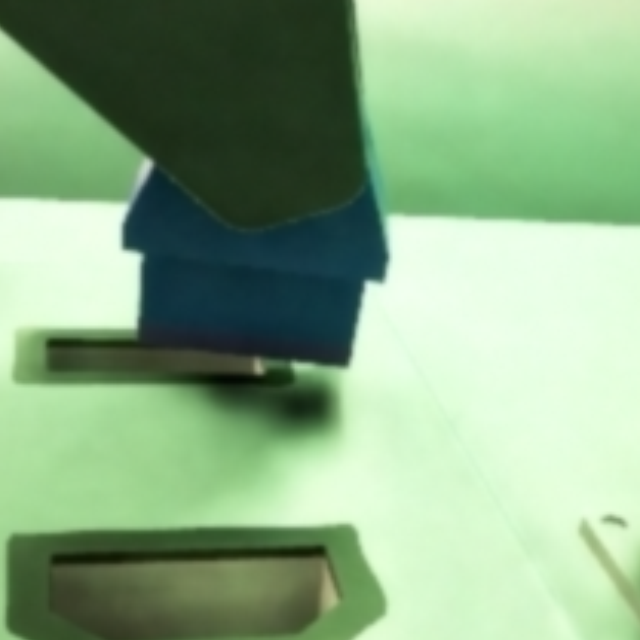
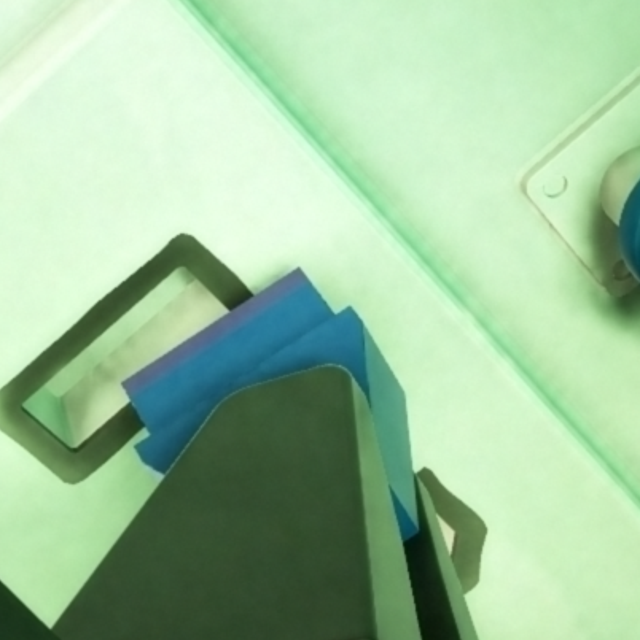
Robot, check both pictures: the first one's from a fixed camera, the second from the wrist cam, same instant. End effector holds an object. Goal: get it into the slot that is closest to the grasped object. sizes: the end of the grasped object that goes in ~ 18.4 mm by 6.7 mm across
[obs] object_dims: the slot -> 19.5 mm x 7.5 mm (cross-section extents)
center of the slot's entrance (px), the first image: x=155, y=355
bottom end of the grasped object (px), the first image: x=246, y=336
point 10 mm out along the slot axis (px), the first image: x=156, y=249
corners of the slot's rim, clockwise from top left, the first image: x=45, y=337, x=256, y=341, x=267, y=374, x=43, y=372
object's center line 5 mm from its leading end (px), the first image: x=251, y=287
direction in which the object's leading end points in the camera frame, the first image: [-0.16, 0.74, 0.65]
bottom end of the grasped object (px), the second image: x=226, y=348
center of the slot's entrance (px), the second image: x=127, y=361
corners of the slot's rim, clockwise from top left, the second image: x=17, y=406, x=182, y=262, x=236, y=316, x=74, y=456
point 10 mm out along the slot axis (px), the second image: x=147, y=417
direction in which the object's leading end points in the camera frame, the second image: [-0.36, -0.56, 0.74]
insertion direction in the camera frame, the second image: [-0.25, -0.47, 0.85]
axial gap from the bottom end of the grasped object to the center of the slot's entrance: 0.0036 m
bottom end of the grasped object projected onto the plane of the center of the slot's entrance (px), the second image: x=217, y=329
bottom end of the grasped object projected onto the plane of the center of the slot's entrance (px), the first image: x=244, y=372
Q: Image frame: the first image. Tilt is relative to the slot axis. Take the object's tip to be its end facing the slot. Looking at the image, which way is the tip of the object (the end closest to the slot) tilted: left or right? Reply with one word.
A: left
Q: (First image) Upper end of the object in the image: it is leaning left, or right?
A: right
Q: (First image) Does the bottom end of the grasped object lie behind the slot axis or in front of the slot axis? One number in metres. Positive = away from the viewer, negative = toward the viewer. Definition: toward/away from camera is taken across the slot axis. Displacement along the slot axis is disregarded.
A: -0.0027
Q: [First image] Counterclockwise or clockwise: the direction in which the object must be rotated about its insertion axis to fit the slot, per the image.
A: counterclockwise
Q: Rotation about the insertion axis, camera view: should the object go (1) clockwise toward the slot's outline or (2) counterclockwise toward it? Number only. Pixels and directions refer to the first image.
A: 2
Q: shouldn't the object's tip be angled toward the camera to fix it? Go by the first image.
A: yes
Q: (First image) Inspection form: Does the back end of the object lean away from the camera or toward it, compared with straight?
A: The back end leans 10° toward the camera.
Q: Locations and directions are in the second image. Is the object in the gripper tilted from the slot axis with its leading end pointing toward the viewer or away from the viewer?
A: toward
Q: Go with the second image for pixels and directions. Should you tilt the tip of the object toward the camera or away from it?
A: away
